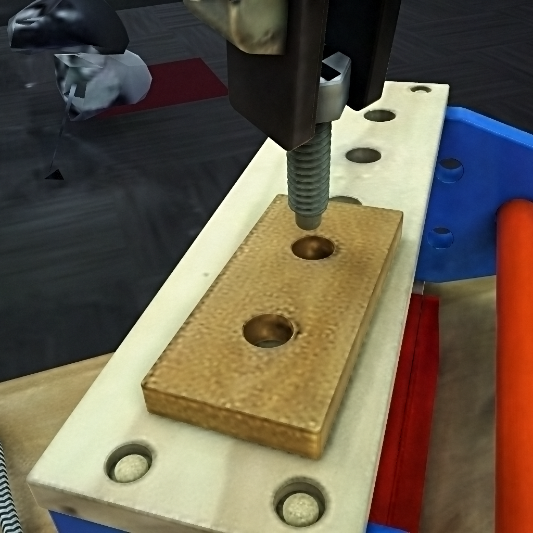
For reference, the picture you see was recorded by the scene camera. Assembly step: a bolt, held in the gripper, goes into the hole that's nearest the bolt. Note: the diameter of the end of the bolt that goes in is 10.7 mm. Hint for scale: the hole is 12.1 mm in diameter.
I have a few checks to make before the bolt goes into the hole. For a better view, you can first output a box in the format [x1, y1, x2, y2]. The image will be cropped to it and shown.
[200, 90, 430, 320]
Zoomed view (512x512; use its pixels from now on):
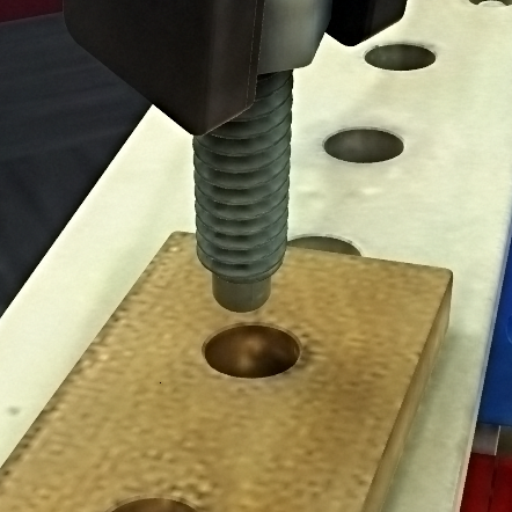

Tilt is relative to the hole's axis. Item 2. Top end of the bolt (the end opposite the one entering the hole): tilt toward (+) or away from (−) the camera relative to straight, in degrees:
16°

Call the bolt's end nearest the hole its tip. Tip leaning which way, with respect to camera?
Away from the camera.

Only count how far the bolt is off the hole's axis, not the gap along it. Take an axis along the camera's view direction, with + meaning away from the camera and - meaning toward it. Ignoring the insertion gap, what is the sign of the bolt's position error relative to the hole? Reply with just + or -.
+

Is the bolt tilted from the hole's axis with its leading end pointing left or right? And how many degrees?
1° left

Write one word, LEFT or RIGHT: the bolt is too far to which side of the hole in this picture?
LEFT

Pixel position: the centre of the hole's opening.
[251, 349]

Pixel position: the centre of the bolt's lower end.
[241, 292]

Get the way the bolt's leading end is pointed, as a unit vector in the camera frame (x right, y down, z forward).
[0.05, 0.61, 0.79]

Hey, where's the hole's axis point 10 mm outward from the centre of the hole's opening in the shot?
[250, 282]

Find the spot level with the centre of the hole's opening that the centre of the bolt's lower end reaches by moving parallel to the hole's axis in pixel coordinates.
[242, 342]

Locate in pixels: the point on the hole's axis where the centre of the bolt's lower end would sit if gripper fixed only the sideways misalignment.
[251, 299]
